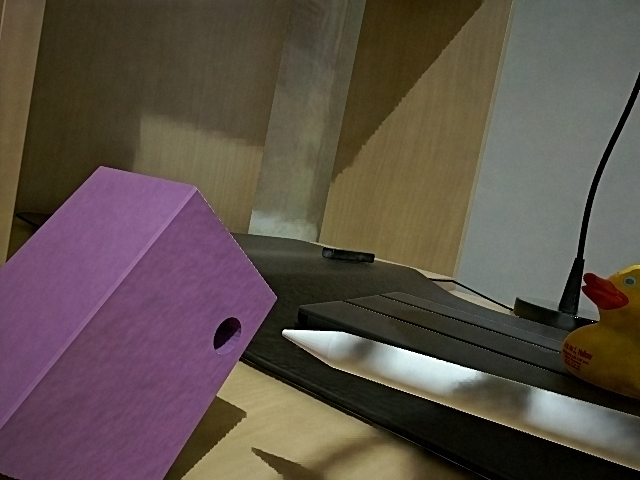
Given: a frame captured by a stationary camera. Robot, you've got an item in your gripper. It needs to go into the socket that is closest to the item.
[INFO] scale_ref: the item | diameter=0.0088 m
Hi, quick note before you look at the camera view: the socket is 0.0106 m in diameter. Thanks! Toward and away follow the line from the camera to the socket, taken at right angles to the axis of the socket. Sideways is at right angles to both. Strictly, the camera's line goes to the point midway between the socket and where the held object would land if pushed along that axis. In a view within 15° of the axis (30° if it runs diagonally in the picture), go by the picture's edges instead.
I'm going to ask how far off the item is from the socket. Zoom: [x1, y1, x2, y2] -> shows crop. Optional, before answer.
[170, 210, 400, 440]
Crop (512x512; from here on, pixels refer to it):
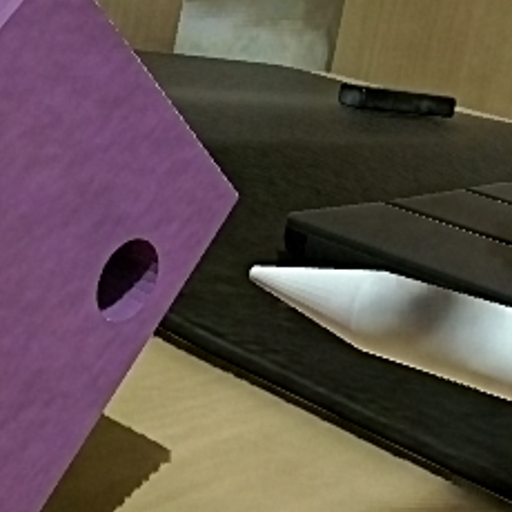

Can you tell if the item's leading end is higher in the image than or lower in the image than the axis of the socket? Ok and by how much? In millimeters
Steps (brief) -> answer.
Leading end at (251, 272), socket at (128, 280)
Gap along the axis ≈ 15.6 mm
Pushed straight in, it lands at (156, 234)
Its miss has a component of 52.7 px toward the top of the picture
Scale that way ≈ 8.16 px/mm
Offset = 52.7 / 8.16 = 6.5 mm
Final answer: 6.5 mm higher

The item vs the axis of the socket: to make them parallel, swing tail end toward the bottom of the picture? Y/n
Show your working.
Leading end at (251, 272)
20 mm back along its center line: (396, 317)
If it were straight, that would be at (393, 328)
The difference has a component of 11.1 px toward the top of the picture
At about 9.34 px/mm, that's 11.1 / 9.34 = 1.2 mm
Its tail end leans asin(1.2 / 20) = 3° that way, so its leading end points toward the bottom of the picture
Final answer: yes

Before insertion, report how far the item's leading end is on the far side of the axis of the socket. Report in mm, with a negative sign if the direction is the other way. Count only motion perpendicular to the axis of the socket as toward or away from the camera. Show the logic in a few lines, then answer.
Leading end at (251, 272), socket at (128, 280)
Gap along the axis ≈ 15.6 mm
Pushed straight in, it lands at (156, 234)
Its miss has a component of 7.4 px to the far side
Scale that way ≈ 5.04 px/mm
Offset = 7.4 / 5.04 = 1.5 mm
Final answer: 1.5

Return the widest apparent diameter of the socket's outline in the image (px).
88

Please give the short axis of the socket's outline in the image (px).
54

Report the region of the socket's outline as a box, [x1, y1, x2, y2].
[96, 238, 158, 321]

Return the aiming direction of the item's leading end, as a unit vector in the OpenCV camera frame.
[-0.83, -0.14, 0.54]

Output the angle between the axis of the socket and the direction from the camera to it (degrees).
51

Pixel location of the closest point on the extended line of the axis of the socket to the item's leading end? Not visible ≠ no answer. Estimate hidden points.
(224, 321)
